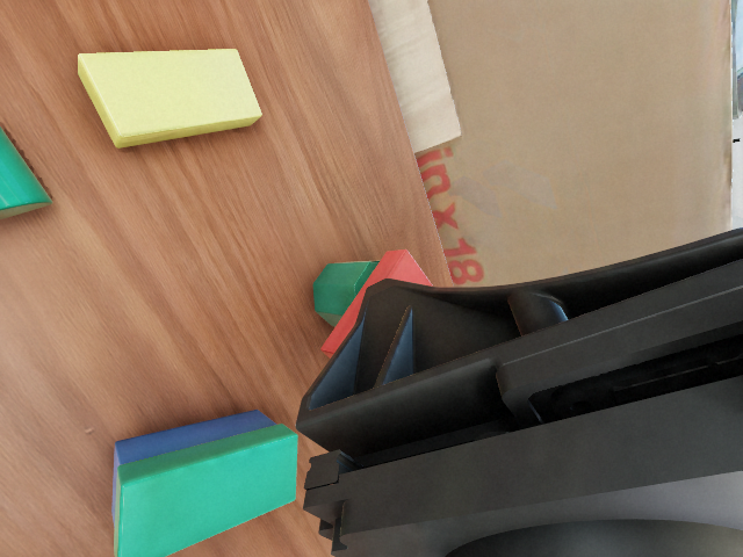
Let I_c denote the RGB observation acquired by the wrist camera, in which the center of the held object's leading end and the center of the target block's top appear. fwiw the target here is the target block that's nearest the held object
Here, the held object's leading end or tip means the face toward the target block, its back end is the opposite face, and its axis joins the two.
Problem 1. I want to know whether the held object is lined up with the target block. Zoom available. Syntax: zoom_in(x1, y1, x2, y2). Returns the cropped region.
zoom_in(250, 220, 470, 440)
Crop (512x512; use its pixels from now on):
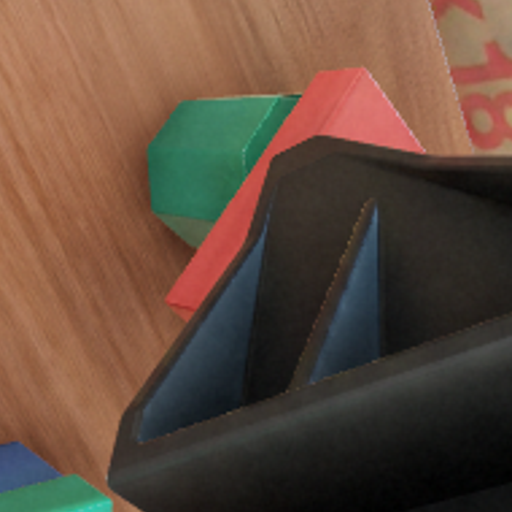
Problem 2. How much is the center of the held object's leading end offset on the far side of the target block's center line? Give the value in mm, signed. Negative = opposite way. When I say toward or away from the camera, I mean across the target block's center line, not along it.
-10.4
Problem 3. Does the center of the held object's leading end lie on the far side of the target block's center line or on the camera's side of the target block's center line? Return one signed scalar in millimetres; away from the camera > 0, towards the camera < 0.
-10.4
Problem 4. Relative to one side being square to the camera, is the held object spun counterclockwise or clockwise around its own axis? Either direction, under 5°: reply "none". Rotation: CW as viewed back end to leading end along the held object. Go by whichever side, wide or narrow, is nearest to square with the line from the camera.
clockwise
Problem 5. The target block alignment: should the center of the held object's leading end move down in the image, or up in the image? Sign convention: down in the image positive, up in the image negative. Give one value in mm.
-9.6
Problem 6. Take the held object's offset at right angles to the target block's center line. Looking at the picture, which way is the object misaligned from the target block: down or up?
Down
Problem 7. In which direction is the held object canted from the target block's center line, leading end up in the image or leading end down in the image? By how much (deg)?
1° down
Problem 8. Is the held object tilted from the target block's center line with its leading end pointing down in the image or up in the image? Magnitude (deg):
1° down
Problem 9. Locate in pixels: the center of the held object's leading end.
[284, 219]
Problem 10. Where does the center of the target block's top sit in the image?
[311, 177]
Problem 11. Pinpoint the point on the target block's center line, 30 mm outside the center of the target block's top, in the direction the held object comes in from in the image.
[413, 185]
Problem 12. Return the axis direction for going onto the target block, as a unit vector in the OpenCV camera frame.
[-0.65, -0.01, 0.76]
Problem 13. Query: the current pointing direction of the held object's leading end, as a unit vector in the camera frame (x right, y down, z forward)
[-0.66, 0.00, 0.75]
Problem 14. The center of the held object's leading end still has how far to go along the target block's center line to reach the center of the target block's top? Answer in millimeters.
4.5 mm
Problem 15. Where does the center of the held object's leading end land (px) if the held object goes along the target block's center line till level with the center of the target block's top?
[271, 217]
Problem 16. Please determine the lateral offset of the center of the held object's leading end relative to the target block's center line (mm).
14.2
